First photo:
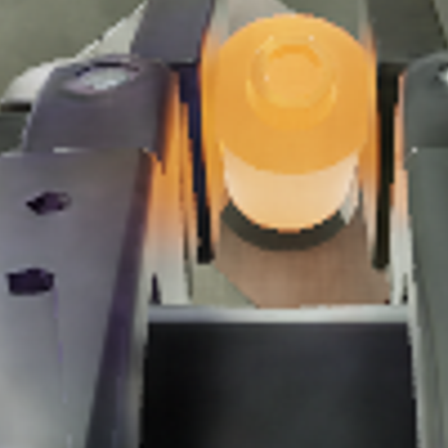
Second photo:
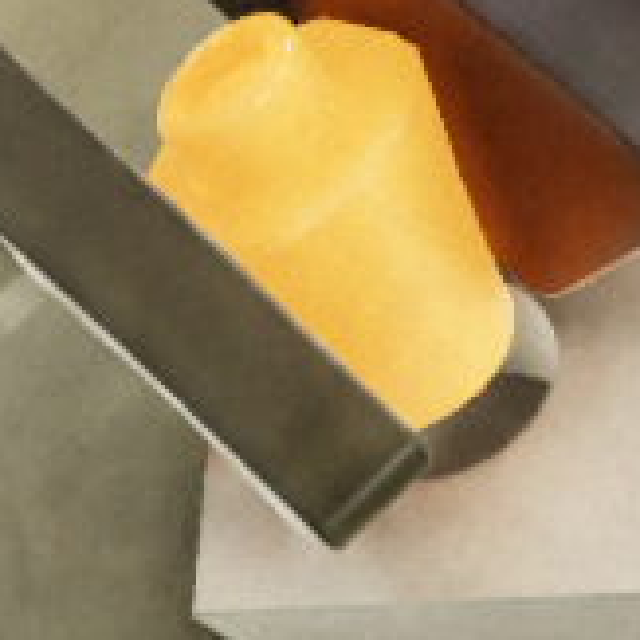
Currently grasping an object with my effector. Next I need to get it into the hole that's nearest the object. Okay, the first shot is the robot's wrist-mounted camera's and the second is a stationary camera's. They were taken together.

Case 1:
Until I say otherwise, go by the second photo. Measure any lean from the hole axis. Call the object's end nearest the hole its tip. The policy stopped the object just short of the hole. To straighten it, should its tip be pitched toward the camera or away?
Its tip should be pitched away from the camera.
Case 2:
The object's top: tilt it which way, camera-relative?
Toward the camera.
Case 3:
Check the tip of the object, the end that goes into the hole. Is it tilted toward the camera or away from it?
Toward the camera
